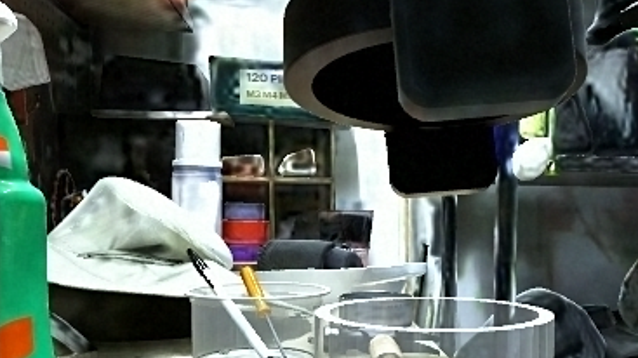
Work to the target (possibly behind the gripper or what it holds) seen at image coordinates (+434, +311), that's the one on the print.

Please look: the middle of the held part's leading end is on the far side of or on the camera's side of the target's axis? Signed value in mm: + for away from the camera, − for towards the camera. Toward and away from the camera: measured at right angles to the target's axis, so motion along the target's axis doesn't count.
-0.1

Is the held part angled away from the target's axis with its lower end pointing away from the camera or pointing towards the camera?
towards

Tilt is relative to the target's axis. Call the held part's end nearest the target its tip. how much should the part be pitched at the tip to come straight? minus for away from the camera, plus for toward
-9°

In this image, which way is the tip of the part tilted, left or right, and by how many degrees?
Right, 3 degrees

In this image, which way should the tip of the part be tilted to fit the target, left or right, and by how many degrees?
Left, 3 degrees
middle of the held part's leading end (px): [435, 90]
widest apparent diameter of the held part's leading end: 304 px
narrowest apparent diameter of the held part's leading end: 110 px
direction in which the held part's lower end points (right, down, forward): [0.03, 0.99, -0.12]

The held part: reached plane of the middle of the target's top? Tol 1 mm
no
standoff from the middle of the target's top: 37.3 mm
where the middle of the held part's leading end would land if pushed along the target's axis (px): [431, 311]
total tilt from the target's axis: 10°
